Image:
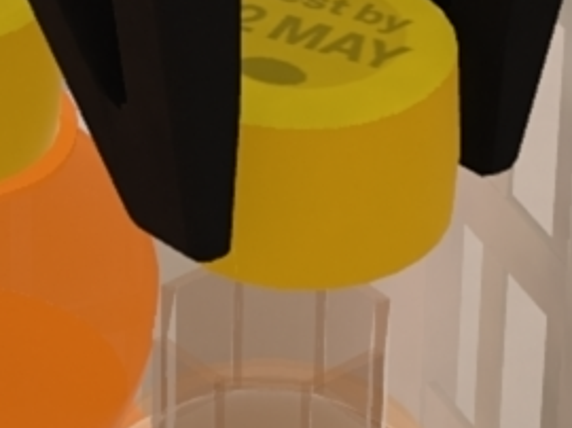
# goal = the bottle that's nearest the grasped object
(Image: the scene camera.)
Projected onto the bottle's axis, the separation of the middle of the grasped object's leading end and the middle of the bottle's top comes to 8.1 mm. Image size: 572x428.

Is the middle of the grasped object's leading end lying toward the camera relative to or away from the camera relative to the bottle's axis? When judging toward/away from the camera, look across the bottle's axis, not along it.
away
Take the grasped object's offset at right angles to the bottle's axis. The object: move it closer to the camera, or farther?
Closer
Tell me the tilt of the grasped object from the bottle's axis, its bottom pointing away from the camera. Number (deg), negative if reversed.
+1
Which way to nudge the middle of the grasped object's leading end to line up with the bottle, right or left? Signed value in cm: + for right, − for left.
-0.29
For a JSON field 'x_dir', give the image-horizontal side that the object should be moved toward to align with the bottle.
left
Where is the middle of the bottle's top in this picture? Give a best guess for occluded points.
(271, 319)
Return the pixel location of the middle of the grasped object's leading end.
(305, 204)
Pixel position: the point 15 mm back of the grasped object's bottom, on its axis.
(305, 69)
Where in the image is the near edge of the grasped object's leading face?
(304, 291)
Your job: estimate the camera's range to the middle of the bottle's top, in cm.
43.4 cm
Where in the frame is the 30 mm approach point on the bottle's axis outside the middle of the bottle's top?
(277, 44)
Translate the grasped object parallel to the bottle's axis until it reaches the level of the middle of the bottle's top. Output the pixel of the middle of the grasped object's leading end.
(303, 275)
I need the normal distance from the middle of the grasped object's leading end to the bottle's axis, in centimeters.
0.78 cm
